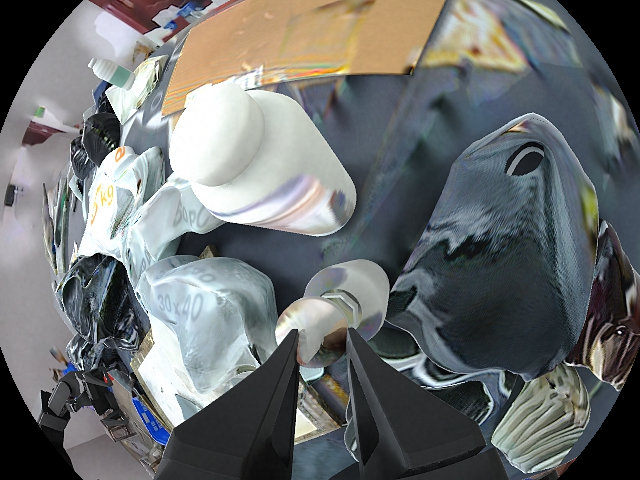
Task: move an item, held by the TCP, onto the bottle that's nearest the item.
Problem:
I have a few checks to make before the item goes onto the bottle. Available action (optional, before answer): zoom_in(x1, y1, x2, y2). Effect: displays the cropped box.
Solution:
zoom_in(250, 250, 400, 400)
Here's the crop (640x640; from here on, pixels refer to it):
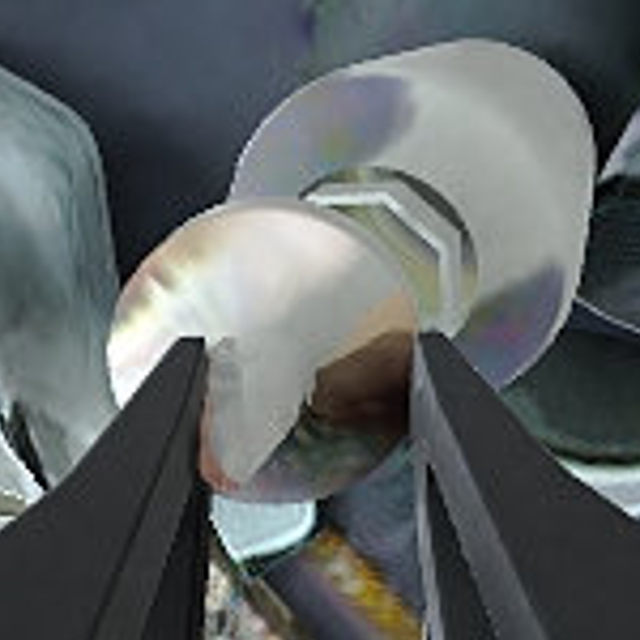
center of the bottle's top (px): [354, 289]
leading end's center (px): [275, 334]
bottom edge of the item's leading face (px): [275, 462]
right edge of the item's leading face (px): [420, 337]
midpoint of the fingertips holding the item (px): [311, 374]
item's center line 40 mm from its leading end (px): [226, 464]
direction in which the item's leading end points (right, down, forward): [0.09, 0.07, 0.99]
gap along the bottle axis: 25.0 mm
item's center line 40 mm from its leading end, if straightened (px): [134, 463]
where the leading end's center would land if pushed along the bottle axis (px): [329, 282]
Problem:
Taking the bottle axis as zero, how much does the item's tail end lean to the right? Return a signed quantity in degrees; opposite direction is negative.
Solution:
13
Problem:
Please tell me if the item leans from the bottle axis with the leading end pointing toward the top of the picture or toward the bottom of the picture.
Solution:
down
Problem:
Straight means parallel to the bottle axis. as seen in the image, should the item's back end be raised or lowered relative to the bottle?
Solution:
it should be lowered.
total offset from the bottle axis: 3.9 mm
